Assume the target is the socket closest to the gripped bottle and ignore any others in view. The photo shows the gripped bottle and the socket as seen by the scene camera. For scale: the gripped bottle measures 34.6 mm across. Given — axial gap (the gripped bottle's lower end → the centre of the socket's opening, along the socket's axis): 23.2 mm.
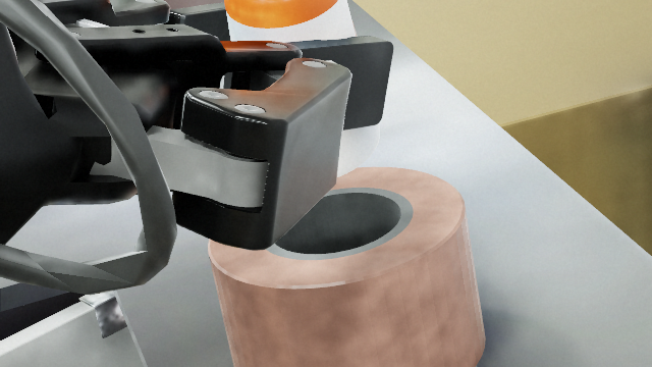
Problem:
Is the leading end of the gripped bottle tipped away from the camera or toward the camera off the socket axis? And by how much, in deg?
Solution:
away, 12.7°
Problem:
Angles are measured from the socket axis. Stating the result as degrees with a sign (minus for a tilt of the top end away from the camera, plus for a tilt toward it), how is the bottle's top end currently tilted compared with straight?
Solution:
+12.7°
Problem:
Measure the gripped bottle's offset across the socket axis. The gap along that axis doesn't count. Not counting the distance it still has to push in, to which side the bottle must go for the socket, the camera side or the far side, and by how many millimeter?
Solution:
To the far side, 1 mm.
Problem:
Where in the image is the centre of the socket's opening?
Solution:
(335, 222)
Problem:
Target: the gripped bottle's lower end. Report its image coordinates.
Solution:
(315, 146)
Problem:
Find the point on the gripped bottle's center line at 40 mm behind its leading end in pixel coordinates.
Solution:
(288, 16)
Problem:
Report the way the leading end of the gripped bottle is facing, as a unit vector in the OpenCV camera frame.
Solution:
[0.16, 0.78, 0.60]
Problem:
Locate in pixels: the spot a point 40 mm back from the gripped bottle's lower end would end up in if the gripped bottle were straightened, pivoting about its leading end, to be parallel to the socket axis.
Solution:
(287, 0)
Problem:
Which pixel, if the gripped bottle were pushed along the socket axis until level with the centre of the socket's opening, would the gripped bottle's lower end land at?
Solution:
(330, 225)
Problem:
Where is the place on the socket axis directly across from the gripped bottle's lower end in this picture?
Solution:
(320, 143)
